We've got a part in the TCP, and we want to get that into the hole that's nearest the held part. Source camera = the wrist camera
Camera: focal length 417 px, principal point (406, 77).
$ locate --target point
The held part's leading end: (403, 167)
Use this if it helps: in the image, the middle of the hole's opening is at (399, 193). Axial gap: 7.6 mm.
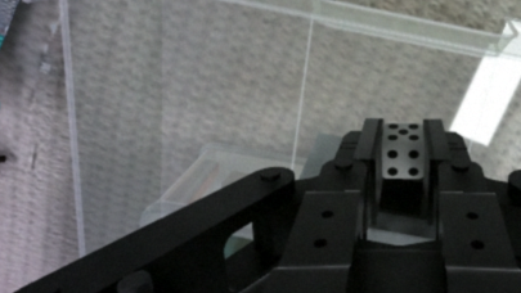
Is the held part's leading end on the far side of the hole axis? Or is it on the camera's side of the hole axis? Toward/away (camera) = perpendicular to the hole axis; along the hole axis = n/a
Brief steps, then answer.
Leading end at (403, 167), hole at (399, 193)
Gap along the axis ≈ 7.6 mm
Pushed straight in, it lands at (398, 184)
Its miss has a component of 9.1 px away from the camera
Scale that way ≈ 1.56 px/mm
Offset = 9.1 / 1.56 = 5.8 mm
=> far side

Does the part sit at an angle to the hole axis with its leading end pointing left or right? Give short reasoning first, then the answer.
Leading end at (403, 167)
10 mm back along its center line: (403, 145)
If it were straight, that would be at (408, 144)
The difference has a component of 5.2 px left
At about 2.72 px/mm, that's 5.2 / 2.72 = 1.9 mm
Its tail end leans asin(1.9 / 10) = 11° that way, so its leading end points right
=> right

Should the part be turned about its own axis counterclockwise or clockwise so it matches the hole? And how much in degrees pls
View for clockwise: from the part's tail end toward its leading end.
1 degree clockwise

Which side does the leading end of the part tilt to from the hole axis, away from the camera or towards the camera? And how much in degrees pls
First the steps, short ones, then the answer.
Leading end at (403, 167)
10 mm back along its center line: (403, 145)
If it were straight, that would be at (408, 144)
The difference has a component of 1.3 px towards the camera
At about 1.32 px/mm, that's 1.3 / 1.32 = 1.0 mm
Its tail end leans asin(1.0 / 10) = 6° that way, so its leading end points away from the camera
=> 6 degrees away

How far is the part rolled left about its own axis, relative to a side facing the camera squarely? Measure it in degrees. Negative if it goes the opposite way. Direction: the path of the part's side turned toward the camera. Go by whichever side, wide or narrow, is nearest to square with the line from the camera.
0
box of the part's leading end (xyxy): [381, 155, 424, 181]
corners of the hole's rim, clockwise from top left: (374, 173), (425, 182), (428, 217), (370, 206)
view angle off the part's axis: 53 degrees
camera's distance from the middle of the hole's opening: 16.0 cm
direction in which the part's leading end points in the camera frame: [-0.01, 0.91, 0.42]
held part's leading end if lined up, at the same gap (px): (404, 176)
